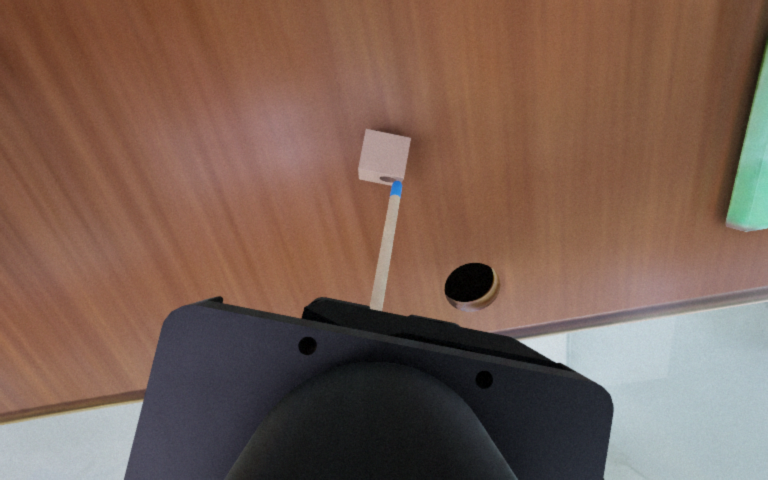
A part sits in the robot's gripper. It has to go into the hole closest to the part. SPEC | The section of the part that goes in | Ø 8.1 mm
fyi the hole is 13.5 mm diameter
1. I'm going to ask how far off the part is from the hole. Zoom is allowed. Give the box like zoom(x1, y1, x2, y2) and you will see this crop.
zoom(350, 130, 450, 230)
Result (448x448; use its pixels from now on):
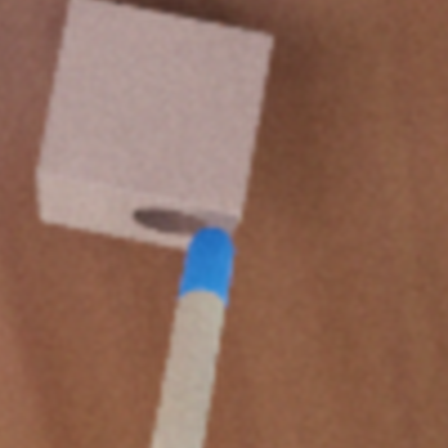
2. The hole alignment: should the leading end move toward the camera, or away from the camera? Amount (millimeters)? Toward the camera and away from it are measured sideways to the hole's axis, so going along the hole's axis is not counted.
Unclear from this view: somewhere between 8.0 mm toward and 3.0 mm away. I'd look again from closer, or from another side.
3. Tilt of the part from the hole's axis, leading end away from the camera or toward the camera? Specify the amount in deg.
24 degrees away
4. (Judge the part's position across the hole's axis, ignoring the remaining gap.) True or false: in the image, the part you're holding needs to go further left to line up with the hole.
True
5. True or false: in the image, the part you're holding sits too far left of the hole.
False
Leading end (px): (213, 238)
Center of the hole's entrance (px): (170, 222)
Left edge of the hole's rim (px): (131, 215)
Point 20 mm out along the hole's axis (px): (149, 335)
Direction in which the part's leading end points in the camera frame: [0.15, -0.85, 0.50]
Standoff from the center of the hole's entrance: 1.5 mm
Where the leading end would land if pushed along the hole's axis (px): (214, 230)
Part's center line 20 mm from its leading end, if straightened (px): (192, 351)
